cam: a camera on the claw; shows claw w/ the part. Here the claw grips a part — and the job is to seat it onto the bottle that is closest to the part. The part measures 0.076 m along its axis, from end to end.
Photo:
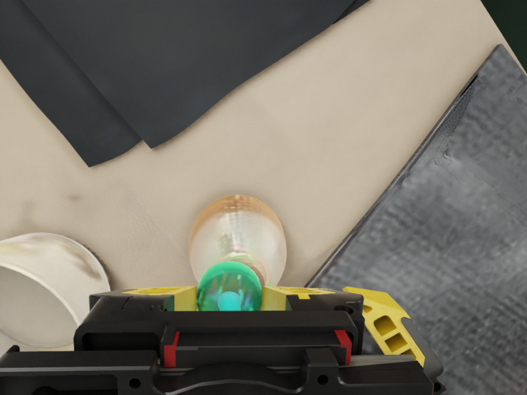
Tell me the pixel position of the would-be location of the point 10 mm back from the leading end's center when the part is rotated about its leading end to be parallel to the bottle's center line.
(229, 299)

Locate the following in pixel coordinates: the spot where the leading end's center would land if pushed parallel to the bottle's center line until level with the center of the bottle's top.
(228, 282)

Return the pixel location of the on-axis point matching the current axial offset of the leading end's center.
(243, 294)

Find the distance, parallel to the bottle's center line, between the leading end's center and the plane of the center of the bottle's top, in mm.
10.7 mm

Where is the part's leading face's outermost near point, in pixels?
(226, 260)

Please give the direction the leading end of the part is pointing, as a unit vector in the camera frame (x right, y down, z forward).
[-0.09, -0.19, 0.98]

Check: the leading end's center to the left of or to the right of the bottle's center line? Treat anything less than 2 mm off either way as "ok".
left

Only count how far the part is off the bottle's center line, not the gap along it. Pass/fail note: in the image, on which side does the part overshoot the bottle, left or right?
Left

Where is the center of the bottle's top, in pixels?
(242, 285)

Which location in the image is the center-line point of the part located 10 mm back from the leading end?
(229, 299)

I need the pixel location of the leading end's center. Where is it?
(229, 290)

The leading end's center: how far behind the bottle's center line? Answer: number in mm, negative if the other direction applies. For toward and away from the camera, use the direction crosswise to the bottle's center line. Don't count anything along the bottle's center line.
-2.9

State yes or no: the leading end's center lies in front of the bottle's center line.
yes

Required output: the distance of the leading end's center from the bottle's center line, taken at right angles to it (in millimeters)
7.4

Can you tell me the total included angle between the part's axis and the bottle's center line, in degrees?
1.2
